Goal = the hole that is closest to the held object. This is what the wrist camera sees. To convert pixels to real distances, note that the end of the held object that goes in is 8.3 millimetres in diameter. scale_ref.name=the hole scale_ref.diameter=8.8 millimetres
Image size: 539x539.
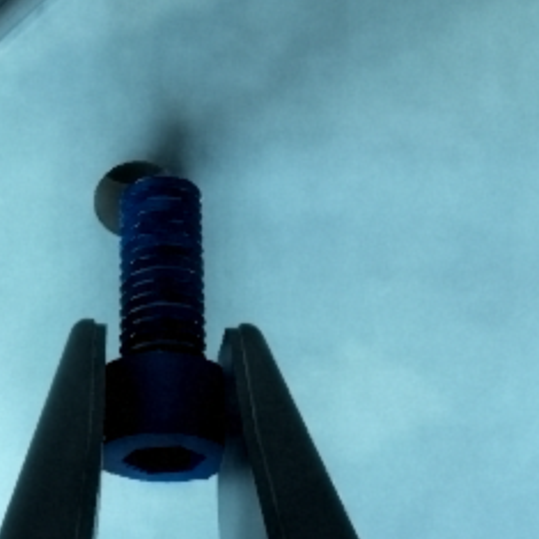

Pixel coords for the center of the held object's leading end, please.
[160, 194]
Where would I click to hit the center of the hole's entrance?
[136, 200]
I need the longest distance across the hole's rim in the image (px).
84 px
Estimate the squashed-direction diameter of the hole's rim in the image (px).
75 px
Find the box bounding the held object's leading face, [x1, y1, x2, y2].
[120, 172, 201, 214]
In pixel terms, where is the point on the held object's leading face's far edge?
[165, 214]
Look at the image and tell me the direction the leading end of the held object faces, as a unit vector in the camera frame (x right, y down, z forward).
[0.03, -0.83, 0.55]
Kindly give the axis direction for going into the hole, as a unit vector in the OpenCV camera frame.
[-0.01, -0.39, 0.92]
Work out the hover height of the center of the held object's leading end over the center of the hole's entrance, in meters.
0.0042 m
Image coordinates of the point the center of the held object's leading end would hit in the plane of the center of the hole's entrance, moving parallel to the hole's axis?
[158, 176]
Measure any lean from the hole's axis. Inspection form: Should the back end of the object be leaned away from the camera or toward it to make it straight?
The back end should be leaned 33° toward the camera.
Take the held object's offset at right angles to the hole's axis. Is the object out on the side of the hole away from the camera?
No
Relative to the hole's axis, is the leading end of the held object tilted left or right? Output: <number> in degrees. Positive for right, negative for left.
7
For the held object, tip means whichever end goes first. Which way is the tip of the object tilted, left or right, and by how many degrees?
Right, 7 degrees
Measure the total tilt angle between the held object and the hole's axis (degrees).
33 degrees
